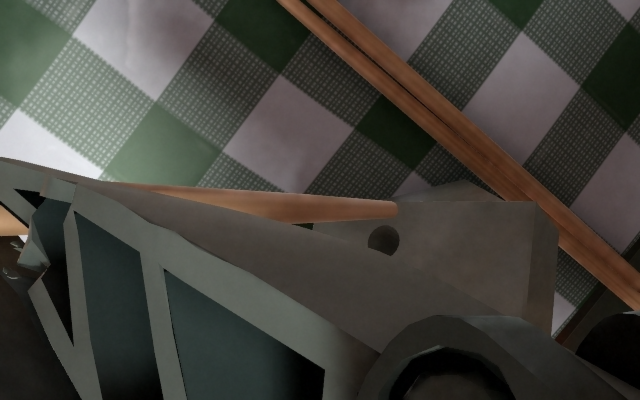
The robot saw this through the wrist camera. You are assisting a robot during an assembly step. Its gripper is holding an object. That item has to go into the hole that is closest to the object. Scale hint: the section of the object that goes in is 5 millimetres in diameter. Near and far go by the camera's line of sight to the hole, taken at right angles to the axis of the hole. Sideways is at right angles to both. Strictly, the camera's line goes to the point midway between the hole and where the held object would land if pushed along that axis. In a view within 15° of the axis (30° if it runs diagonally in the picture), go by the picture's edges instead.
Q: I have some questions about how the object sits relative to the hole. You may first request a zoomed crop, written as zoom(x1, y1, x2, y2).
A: zoom(330, 110, 500, 280)
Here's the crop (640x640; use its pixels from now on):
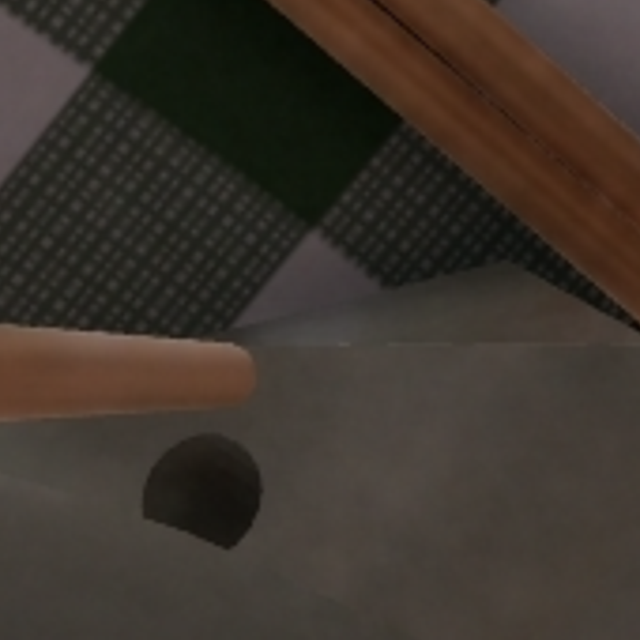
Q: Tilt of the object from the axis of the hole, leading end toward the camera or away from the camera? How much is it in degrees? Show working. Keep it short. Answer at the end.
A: Leading end at (231, 375)
30 mm back along its center line: (51, 373)
If it were straight, that would be at (20, 216)
The difference has a component of 99.7 px toward the camera
At about 13.68 px/mm, that's 99.7 / 13.68 = 7.3 mm
Its back end leans asin(7.3 / 30) = 14° that way, so its leading end points away from the camera
So: 14° away
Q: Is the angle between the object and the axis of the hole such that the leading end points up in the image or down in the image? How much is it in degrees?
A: 13° up
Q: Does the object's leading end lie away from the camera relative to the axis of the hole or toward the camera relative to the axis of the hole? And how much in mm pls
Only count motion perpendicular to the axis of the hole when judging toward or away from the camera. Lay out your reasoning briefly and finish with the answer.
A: Leading end at (231, 375), hole at (201, 497)
Gap along the axis ≈ 10.7 mm
Pushed straight in, it lands at (293, 422)
Its miss has a component of 32.5 px toward the camera
Scale that way ≈ 12.05 px/mm
Offset = 32.5 / 12.05 = 2.7 mm
So: 2.7 mm toward
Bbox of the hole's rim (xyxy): [141, 434, 261, 561]
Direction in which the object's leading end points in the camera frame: [0.44, 0.02, 0.90]
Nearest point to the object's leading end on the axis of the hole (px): (134, 453)
